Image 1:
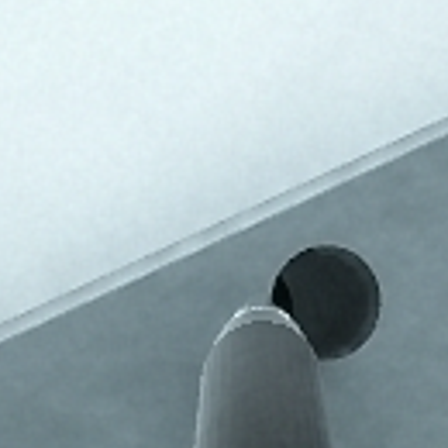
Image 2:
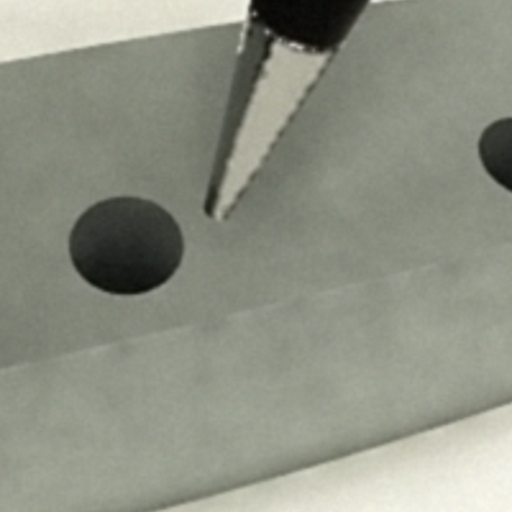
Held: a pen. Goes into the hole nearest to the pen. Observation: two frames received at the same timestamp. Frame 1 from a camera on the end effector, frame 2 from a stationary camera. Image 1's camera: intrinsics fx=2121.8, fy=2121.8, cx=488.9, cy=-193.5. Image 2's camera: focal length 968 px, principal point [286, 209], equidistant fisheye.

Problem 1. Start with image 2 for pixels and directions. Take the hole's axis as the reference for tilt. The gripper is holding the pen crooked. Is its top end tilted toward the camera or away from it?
away
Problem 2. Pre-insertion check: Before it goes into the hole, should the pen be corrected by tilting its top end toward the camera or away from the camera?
Its top end should be tilted 11° toward the camera.
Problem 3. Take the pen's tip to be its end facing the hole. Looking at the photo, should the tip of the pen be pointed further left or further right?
It should be pointed further right.
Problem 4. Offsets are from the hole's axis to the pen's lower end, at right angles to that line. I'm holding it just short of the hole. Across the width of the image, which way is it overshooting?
To the right.
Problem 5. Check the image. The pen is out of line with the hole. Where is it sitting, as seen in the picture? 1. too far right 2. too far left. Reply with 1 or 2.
1
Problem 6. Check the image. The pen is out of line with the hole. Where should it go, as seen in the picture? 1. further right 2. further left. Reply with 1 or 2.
2
